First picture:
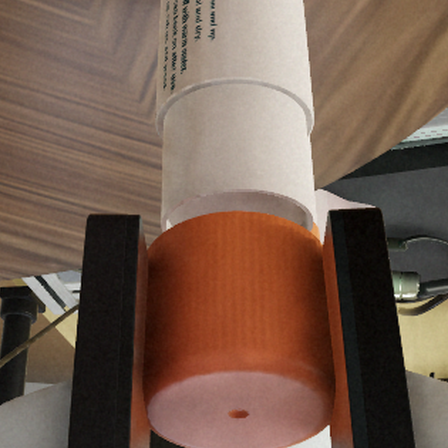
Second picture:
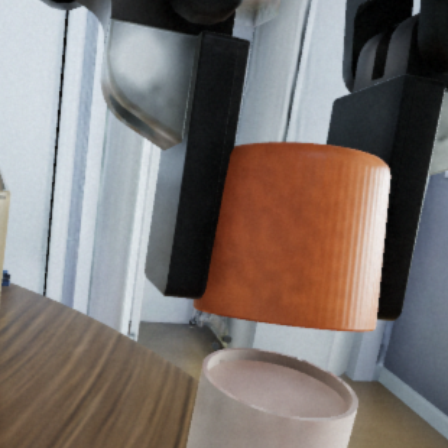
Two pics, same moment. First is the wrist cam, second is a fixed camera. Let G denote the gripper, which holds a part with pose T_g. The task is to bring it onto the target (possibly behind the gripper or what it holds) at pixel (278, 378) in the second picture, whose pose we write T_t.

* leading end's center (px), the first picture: (236, 270)
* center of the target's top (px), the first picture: (237, 227)
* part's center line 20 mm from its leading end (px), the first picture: (238, 386)
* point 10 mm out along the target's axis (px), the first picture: (239, 285)
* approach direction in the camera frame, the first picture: [-0.03, -0.76, 0.65]
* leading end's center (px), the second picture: (280, 317)
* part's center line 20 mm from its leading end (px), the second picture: (294, 190)
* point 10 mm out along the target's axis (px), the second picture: (292, 318)
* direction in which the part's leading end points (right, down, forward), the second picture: [-0.11, 0.99, 0.00]
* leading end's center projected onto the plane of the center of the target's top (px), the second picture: (268, 369)
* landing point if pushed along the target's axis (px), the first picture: (235, 217)
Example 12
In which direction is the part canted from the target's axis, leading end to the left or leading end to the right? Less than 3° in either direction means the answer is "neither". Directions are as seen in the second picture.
right
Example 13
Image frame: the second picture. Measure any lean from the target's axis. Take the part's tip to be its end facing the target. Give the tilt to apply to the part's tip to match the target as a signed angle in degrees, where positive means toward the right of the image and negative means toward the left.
-6°
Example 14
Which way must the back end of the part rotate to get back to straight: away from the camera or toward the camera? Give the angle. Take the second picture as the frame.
Toward the camera, 12°
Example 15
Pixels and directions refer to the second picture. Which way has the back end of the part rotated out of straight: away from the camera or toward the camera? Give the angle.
Away from the camera, 12°
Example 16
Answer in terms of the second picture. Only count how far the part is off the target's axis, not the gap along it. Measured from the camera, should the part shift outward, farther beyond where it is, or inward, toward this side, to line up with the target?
Inward
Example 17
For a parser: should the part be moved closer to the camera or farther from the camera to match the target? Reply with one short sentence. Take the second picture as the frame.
It should be moved closer to the camera.
